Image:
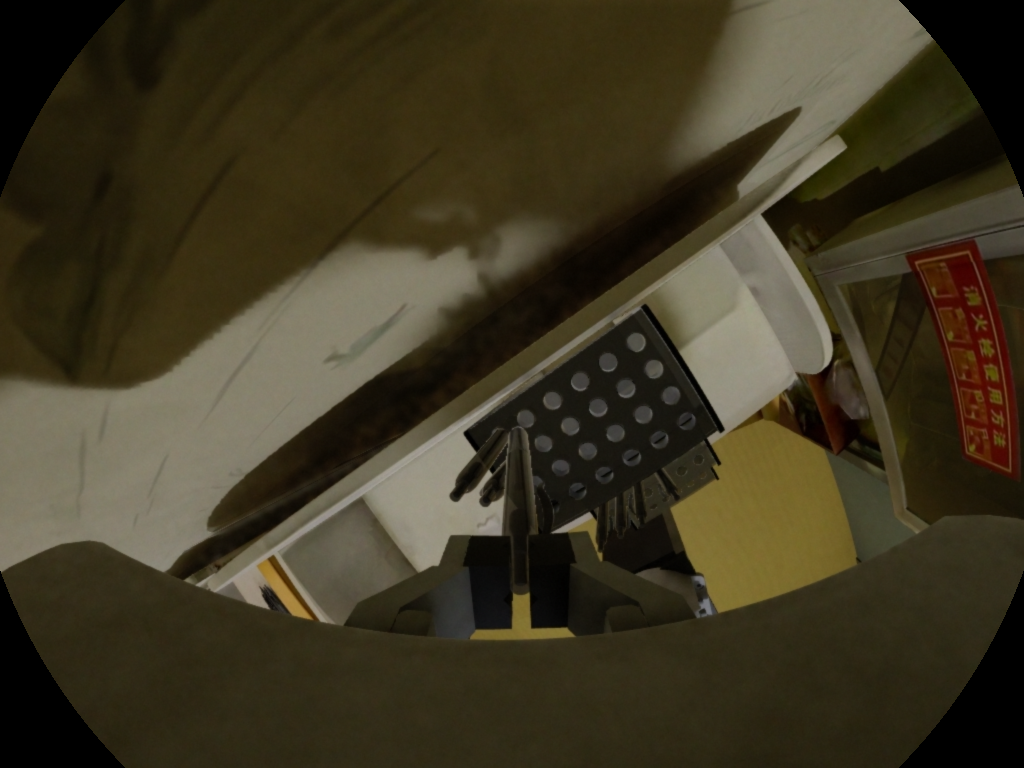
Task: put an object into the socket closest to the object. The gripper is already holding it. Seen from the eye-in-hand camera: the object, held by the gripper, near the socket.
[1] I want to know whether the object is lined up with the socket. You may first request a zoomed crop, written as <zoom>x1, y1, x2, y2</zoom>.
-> <zoom>470, 370, 570, 470</zoom>
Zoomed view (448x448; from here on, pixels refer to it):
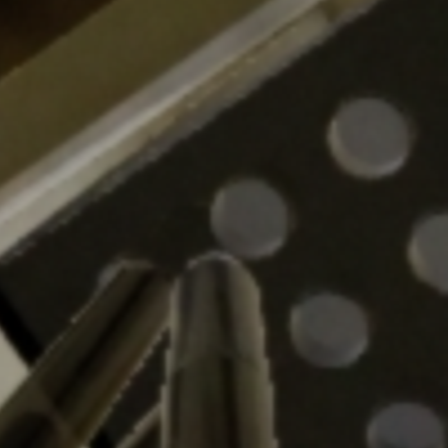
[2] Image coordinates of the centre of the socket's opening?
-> (248, 219)
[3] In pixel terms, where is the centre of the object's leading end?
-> (214, 263)
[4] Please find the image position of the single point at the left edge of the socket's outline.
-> (209, 217)
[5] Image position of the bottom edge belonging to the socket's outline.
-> (248, 258)
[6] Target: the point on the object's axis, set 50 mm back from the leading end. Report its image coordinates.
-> (217, 389)
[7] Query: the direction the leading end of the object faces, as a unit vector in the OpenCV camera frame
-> [0.01, -0.14, 0.99]
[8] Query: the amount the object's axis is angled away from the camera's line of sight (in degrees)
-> 15 degrees
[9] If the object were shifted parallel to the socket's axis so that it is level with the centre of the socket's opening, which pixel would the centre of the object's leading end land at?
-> (238, 236)
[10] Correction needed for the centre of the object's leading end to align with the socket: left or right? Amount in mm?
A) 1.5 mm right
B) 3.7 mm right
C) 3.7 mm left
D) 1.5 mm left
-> A
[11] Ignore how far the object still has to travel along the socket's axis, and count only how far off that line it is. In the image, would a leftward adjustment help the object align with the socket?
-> No
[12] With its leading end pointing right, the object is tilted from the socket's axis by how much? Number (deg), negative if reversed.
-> -12
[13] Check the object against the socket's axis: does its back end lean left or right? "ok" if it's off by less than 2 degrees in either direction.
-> Right
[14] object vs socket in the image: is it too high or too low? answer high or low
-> low
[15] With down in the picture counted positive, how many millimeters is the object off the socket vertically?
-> 2.5 mm
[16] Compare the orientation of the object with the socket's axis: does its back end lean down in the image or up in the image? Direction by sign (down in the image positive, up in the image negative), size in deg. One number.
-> 1
